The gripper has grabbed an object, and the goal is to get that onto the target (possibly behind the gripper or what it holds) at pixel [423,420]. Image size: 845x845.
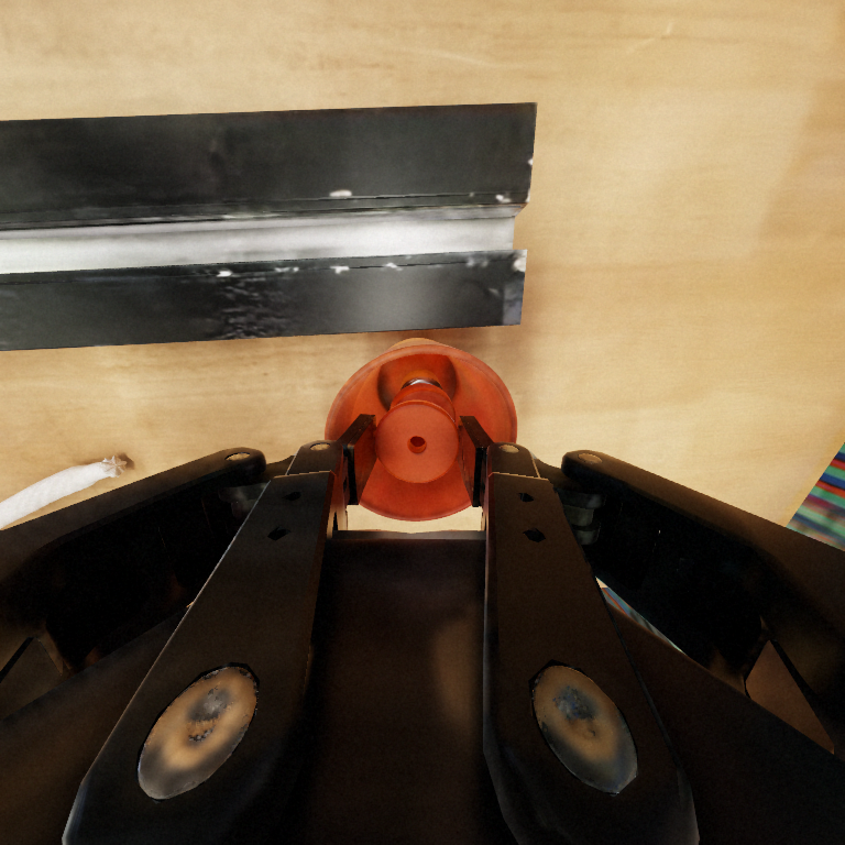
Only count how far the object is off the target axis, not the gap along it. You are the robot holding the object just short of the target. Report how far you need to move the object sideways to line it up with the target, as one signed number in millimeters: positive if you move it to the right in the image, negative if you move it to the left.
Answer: +3.6 mm

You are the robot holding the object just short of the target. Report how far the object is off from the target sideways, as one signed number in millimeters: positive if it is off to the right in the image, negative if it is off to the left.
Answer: -3.6 mm

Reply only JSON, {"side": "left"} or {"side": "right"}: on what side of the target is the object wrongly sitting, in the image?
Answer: {"side": "left"}

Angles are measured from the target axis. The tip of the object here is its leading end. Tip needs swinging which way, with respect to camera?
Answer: Toward the camera.

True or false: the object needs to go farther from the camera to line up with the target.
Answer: True

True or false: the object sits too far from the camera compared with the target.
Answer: False
